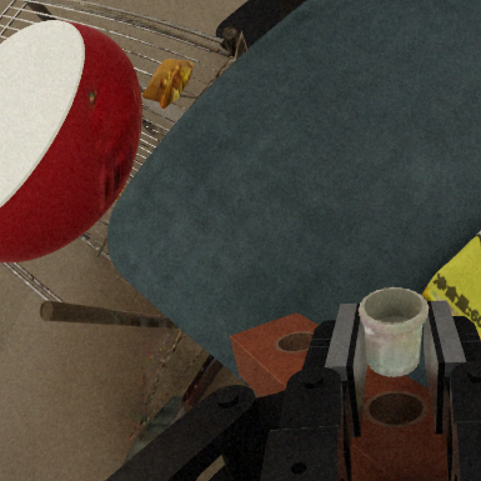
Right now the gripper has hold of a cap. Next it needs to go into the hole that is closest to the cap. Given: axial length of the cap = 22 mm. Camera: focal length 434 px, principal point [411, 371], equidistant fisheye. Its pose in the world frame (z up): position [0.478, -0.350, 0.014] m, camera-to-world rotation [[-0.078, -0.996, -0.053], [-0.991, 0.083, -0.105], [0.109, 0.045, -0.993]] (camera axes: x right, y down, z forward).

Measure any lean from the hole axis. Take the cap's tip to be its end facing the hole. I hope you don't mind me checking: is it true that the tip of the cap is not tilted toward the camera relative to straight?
Yes
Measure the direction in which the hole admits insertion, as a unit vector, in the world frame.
[-0.88, 0.00, -0.47]
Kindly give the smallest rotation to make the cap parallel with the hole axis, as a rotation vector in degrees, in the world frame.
[0, 13, -1]
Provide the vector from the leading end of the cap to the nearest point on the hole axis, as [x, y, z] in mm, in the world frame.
[-0.1, -0.1, 0.3]
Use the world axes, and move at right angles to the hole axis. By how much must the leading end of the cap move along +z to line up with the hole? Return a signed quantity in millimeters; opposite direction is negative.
0
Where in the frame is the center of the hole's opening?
[395, 407]
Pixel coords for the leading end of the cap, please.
[393, 362]
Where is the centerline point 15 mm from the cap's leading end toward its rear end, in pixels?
[391, 324]
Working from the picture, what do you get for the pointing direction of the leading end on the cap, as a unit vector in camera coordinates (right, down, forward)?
[0.00, 0.72, 0.69]
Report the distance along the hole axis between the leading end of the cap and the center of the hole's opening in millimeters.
18 mm
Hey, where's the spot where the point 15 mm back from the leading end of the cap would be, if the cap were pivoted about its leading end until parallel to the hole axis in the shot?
[391, 318]
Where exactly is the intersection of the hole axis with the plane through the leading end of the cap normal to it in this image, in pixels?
[393, 362]
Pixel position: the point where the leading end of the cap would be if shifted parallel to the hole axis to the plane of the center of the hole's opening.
[395, 407]
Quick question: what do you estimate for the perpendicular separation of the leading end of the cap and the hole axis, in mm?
0
